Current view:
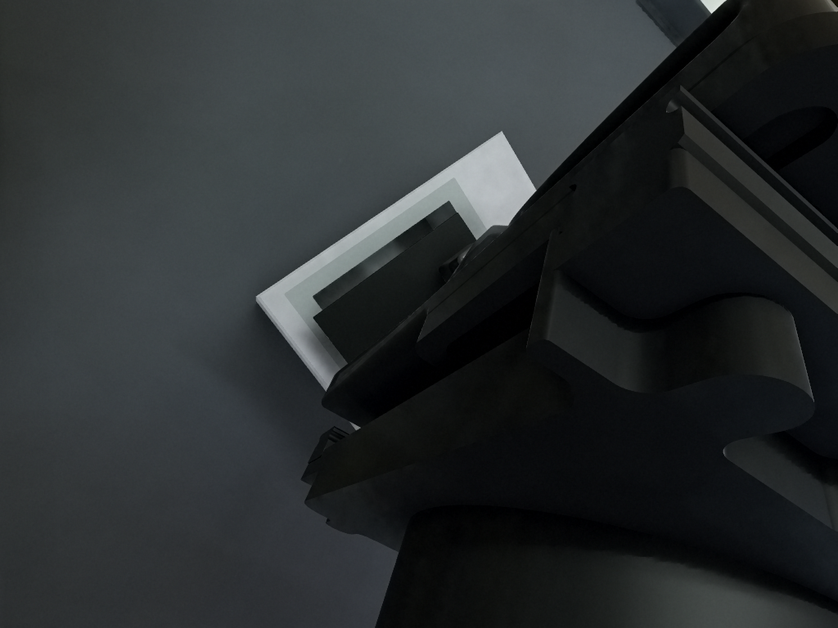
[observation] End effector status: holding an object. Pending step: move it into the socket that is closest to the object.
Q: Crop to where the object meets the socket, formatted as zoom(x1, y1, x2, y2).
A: zoom(110, 60, 610, 560)
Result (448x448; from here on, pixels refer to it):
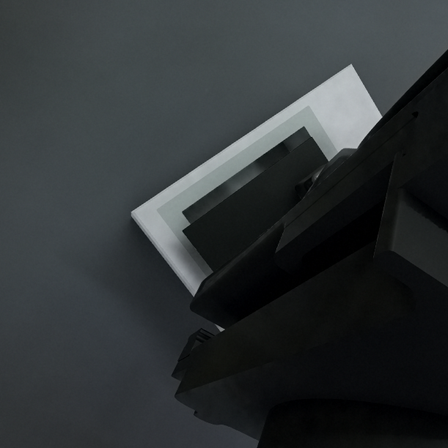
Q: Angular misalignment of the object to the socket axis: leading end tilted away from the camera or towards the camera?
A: Away
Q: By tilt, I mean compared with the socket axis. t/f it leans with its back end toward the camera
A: true
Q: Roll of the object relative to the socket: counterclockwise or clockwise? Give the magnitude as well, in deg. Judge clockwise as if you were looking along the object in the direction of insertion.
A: 0 degrees
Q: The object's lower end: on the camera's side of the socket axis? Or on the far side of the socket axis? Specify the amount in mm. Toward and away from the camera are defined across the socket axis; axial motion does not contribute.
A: 3.0 mm to the camera's side
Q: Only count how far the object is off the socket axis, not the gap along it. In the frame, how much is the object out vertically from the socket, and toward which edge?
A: 7.6 mm, toward the bottom edge
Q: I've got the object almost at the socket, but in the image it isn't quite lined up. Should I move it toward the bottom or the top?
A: top
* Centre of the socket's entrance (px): [282, 220]
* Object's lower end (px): [288, 236]
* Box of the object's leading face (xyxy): [181, 137, 381, 340]
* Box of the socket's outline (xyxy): [181, 125, 368, 319]
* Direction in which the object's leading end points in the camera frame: [-0.27, 0.01, 0.96]
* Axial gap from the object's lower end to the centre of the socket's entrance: 14.9 mm
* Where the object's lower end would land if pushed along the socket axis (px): [277, 236]
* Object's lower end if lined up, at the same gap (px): [294, 219]
